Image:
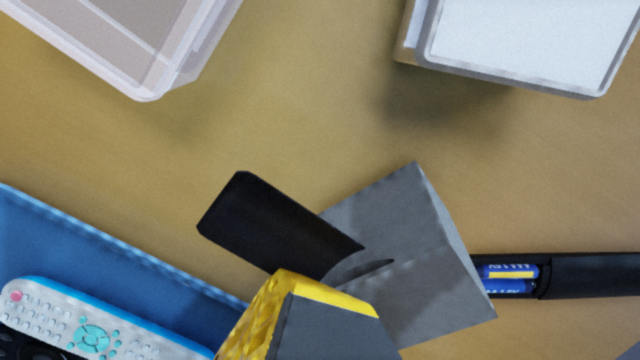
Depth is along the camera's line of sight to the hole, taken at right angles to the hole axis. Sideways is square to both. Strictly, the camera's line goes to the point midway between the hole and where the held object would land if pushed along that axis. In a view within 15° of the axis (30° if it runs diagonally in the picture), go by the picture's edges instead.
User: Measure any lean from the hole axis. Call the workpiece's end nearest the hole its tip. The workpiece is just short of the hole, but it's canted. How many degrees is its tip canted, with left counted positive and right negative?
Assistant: -17°
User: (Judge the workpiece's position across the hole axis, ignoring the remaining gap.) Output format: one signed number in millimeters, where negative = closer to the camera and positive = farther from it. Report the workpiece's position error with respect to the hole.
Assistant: 3.1
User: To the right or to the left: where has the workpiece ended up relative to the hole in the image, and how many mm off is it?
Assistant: To the left, 4.8 mm
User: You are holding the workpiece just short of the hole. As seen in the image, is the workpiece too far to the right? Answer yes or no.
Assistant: No
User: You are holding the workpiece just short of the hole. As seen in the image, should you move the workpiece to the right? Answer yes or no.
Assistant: Yes
